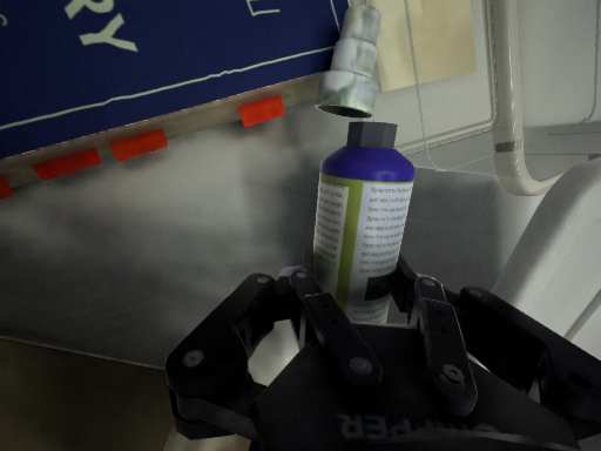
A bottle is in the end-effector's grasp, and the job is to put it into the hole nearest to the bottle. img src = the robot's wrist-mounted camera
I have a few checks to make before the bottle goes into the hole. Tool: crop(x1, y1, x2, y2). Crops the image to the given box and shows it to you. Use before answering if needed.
crop(230, 40, 480, 290)
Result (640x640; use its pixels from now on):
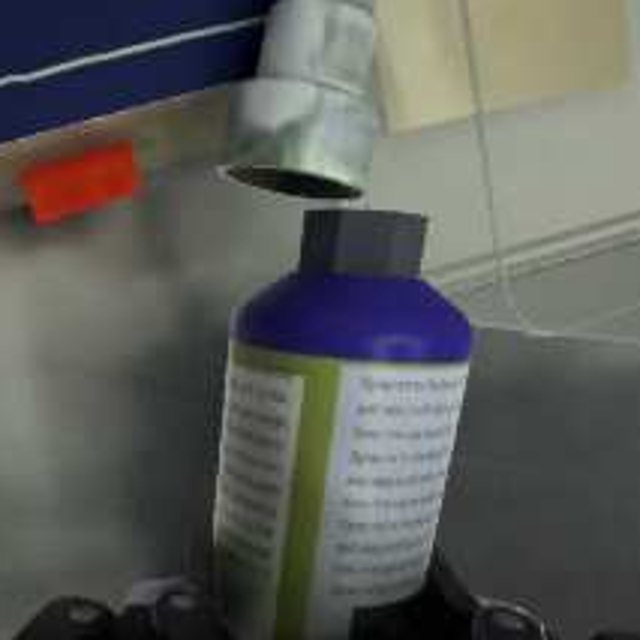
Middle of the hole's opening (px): (288, 183)
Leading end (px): (364, 215)
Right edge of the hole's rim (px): (354, 194)
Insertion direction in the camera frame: [0.18, -0.94, -0.28]
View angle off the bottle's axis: 85.5°
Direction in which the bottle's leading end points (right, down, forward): [0.06, -0.95, -0.31]
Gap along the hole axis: 4 mm
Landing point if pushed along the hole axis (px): (369, 195)
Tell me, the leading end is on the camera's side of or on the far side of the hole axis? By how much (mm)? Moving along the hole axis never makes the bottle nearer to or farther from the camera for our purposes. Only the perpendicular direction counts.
Hard to tell from this view: probably between 11 mm to the camera's side and 4 mm to the far side. A closer look or another angle would help.
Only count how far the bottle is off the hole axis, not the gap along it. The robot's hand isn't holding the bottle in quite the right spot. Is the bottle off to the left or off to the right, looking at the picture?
It's off to the right.
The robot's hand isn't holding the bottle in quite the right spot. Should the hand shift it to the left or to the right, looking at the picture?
It should shift it to the left.
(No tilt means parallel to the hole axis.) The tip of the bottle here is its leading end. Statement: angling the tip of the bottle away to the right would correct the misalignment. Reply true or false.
true
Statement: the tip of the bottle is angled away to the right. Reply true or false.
false
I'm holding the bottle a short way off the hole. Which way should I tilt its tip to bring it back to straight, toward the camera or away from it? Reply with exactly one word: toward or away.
away
